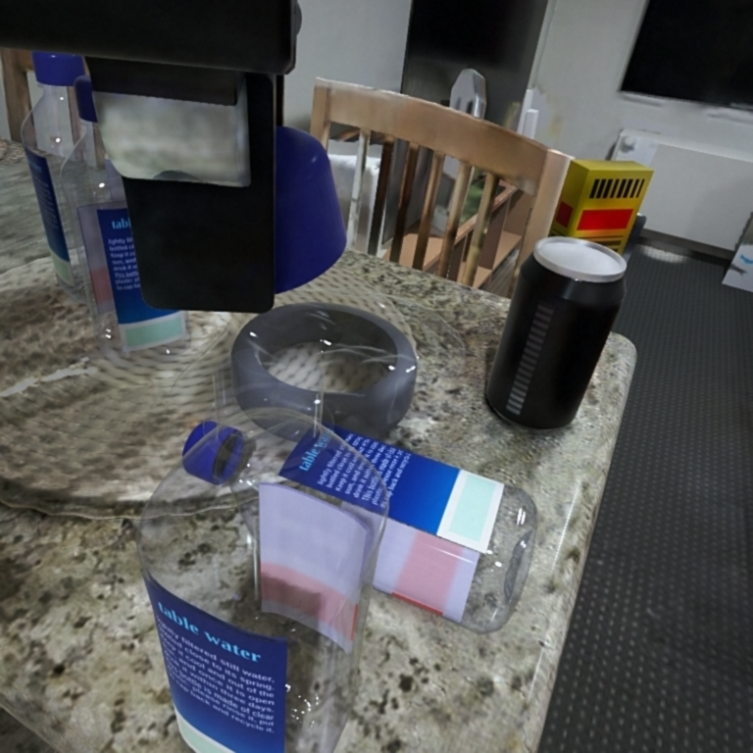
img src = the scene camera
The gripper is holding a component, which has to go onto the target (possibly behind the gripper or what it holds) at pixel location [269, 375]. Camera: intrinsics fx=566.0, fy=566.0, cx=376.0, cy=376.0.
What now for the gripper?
Tilt the component's top 15.5 degrees to the right and 5.7 degrees further from the camera, pivoting on its lower end. Shift the component 1.5 mm further from the camera. Then push it straight on.
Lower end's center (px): [269, 252]
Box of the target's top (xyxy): [213, 345, 323, 410]
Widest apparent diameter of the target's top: 111 px
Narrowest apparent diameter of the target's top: 65 px
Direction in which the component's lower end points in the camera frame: [0.14, 0.71, 0.69]
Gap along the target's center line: 31.5 mm
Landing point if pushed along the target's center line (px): [270, 379]
